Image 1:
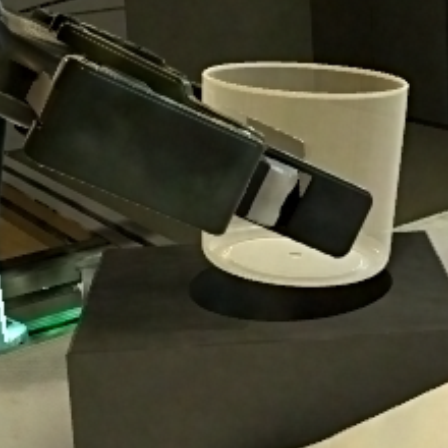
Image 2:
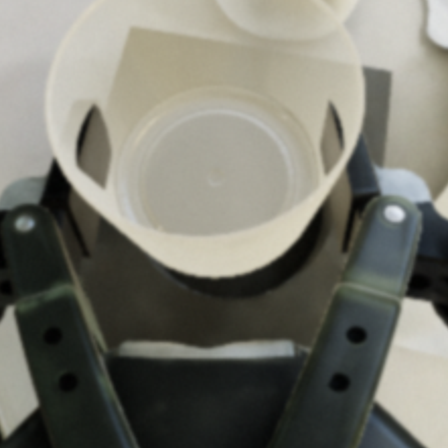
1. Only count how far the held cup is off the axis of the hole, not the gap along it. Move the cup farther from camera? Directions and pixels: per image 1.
No

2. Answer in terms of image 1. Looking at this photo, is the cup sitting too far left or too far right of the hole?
It's sitting too far right.

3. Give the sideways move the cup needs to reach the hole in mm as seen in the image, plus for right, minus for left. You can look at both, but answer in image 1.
-2.0 mm

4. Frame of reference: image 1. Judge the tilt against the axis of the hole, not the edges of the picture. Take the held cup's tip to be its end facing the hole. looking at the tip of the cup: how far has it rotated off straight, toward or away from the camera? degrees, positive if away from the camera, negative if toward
-2°

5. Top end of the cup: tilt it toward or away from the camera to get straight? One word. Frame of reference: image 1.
toward

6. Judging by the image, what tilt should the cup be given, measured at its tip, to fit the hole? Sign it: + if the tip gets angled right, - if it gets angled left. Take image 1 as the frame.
6°

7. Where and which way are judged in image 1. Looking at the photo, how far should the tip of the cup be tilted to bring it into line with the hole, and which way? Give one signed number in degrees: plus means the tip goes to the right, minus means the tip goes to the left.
6°
